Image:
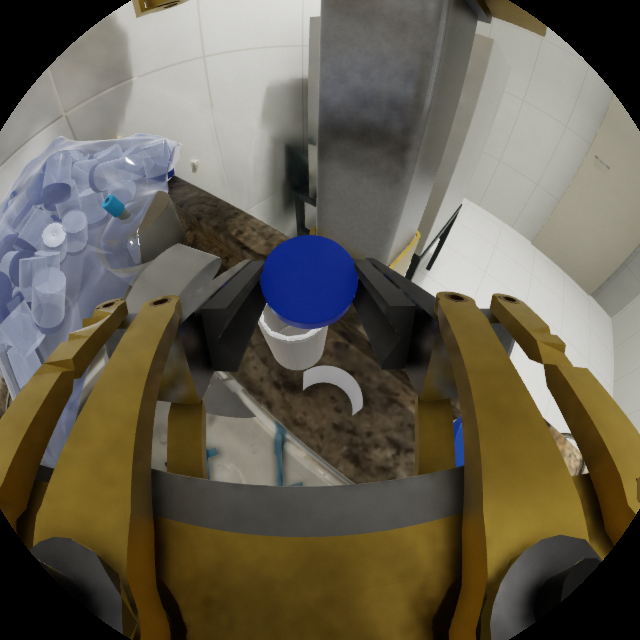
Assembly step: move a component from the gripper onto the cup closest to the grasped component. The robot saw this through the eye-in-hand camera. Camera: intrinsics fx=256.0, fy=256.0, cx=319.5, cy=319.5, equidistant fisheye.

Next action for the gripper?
Tilt the component's upper end 15° away from the camera, pivoting on its bottom. Move the component 10 mm left. Then push it straight on.
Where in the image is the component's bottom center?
[309, 284]
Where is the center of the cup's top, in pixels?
[292, 307]
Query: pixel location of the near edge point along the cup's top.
[294, 338]
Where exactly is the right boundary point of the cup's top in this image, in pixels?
[327, 304]
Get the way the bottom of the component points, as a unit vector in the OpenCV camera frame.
[-0.03, 0.26, 0.97]
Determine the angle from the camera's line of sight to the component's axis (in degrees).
23
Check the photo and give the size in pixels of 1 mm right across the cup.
1.8
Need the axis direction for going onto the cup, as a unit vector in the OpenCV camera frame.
[-0.02, 0.50, 0.87]
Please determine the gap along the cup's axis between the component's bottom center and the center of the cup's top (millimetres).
22
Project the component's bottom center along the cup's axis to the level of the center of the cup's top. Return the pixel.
[309, 308]
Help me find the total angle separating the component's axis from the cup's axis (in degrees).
15
